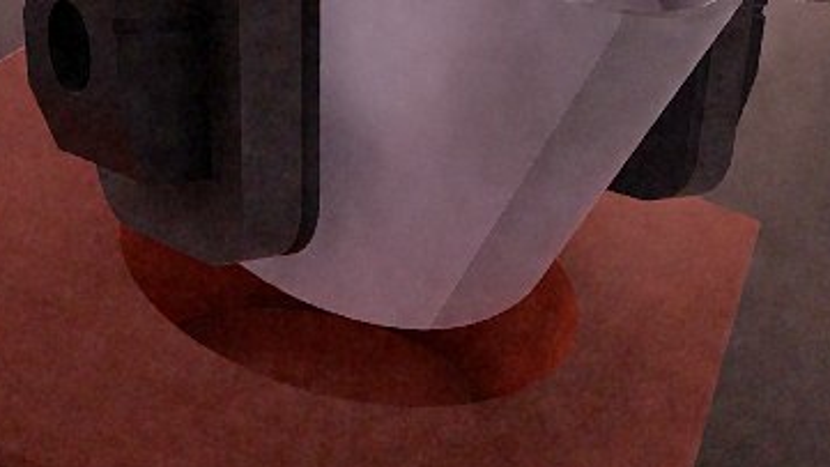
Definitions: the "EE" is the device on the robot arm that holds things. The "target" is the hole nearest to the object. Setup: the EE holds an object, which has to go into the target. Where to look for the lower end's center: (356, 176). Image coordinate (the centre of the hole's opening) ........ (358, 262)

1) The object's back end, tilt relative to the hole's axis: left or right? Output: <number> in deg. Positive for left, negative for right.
-9.6

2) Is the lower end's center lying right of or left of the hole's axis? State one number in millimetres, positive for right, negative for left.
-1.9

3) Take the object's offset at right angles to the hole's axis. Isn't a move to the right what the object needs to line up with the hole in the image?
Yes

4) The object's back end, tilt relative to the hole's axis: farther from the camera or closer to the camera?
Closer

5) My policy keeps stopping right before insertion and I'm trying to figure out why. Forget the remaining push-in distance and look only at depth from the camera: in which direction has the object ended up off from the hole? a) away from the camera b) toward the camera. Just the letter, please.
a

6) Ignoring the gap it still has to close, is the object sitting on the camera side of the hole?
No
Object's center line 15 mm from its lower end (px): (414, 47)
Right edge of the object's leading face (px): (548, 253)
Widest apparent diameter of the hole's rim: 470 px
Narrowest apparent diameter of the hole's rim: 241 px
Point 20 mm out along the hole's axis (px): (402, 68)
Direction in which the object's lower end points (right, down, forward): [-0.41, 0.60, 0.69]
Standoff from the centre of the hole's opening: 7.1 mm
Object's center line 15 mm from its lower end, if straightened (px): (389, 26)
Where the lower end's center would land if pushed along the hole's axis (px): (342, 241)
